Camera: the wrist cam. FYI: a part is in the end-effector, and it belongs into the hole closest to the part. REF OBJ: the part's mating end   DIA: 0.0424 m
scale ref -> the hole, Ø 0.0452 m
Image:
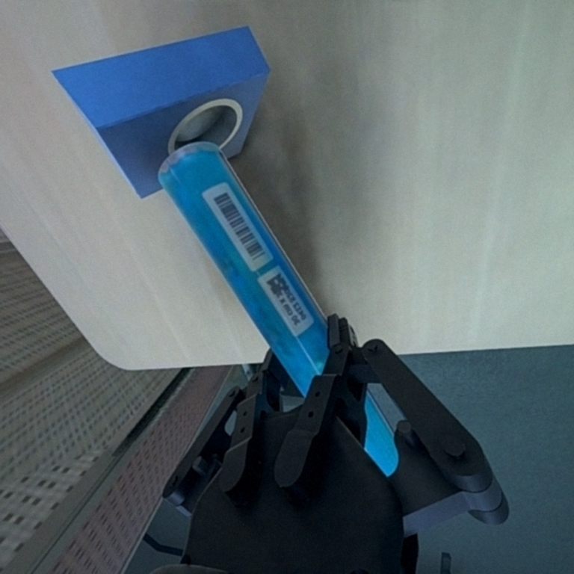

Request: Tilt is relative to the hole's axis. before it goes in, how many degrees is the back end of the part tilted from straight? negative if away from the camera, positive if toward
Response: +5°
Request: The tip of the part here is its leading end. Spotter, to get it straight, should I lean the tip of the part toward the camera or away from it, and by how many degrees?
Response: Toward the camera, 5°
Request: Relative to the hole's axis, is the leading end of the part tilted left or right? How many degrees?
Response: right, 1°
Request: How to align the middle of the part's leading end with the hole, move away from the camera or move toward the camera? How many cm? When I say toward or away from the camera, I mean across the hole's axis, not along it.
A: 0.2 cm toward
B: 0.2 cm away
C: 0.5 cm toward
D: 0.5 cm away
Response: D
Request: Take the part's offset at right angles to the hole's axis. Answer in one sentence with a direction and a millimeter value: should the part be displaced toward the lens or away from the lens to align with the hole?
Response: It should be displaced 5 mm away from the lens.
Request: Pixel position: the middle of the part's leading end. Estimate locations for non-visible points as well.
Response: (190, 166)
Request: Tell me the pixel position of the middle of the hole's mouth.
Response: (207, 135)
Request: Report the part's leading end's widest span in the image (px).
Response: 69 px
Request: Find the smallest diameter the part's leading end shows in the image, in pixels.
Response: 39 px
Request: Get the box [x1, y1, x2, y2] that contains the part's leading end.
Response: [156, 140, 220, 187]
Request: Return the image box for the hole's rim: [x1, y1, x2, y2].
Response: [174, 105, 237, 159]
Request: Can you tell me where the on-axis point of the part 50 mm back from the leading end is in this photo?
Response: (236, 236)
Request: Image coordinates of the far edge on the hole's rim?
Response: (214, 150)
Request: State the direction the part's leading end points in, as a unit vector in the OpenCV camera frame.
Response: [-0.52, -0.83, -0.19]
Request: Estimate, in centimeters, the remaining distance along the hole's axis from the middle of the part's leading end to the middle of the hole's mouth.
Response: 1.1 cm
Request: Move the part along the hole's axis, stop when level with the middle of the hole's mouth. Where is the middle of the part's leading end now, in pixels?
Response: (179, 148)
